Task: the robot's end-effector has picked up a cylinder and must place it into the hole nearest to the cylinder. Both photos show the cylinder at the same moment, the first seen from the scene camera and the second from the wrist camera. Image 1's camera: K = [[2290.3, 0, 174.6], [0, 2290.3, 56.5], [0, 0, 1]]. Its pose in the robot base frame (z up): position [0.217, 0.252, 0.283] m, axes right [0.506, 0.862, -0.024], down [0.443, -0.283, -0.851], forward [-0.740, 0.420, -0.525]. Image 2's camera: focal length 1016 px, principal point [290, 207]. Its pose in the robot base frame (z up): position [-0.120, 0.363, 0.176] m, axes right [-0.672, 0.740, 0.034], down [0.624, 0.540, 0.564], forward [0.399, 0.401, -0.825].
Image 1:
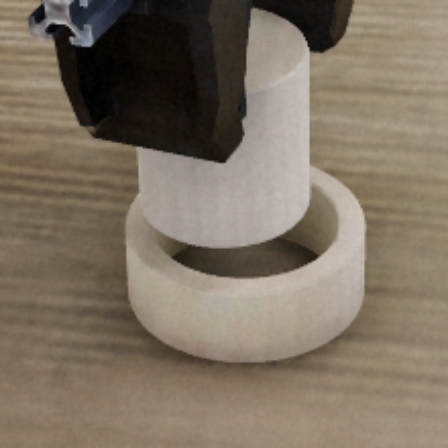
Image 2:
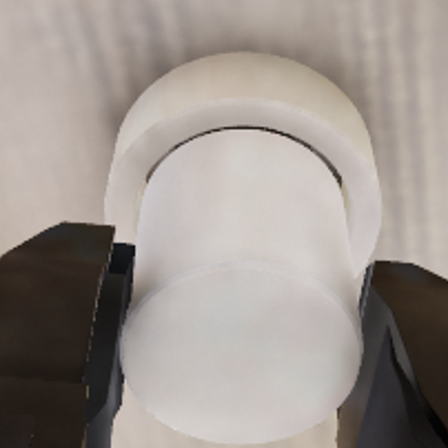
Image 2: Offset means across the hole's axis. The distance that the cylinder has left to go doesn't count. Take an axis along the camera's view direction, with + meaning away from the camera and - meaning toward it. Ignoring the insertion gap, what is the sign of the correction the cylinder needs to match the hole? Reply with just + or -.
+

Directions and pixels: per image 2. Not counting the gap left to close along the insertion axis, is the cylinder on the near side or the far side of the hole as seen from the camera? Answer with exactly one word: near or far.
near
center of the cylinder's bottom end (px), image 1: [224, 198]
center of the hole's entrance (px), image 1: [245, 219]
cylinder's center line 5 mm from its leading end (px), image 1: [224, 174]
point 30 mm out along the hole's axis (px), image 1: [243, 71]
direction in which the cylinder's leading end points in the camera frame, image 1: [0.04, 0.85, 0.52]
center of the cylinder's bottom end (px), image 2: [243, 217]
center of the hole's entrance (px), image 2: [244, 222]
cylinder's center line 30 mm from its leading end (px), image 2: [242, 360]
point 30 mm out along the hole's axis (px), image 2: [243, 363]
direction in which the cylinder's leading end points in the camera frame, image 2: [-0.03, -0.55, 0.83]
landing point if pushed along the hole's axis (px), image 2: [243, 202]
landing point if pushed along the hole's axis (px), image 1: [225, 216]

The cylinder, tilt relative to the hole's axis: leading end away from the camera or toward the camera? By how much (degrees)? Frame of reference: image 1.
0 deg

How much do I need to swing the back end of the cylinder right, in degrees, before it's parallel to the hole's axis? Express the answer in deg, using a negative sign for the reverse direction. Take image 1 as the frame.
+1

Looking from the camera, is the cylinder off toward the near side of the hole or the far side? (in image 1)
Far side

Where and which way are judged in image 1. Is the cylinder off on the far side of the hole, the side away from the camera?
Yes
